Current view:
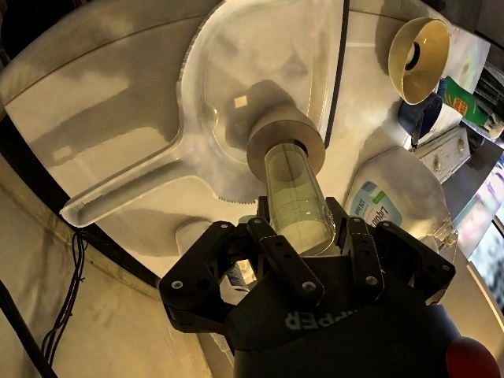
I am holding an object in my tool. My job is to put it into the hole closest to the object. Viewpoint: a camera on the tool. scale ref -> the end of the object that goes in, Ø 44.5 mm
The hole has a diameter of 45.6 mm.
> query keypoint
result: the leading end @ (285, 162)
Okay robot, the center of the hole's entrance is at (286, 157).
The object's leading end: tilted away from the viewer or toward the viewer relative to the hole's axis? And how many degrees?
away, 1 degree
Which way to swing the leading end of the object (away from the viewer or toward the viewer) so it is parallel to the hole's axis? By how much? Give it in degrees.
toward, 1 degree
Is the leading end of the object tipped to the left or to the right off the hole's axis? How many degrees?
left, 4 degrees
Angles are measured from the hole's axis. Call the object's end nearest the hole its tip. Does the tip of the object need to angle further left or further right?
Further right
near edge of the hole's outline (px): (284, 137)
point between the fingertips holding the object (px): (295, 206)
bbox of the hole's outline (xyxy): [264, 137, 308, 175]
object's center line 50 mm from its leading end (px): (293, 192)
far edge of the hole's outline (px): (288, 175)
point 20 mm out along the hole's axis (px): (288, 167)
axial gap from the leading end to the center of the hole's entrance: 10 mm
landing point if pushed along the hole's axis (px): (284, 157)
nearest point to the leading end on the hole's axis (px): (287, 162)
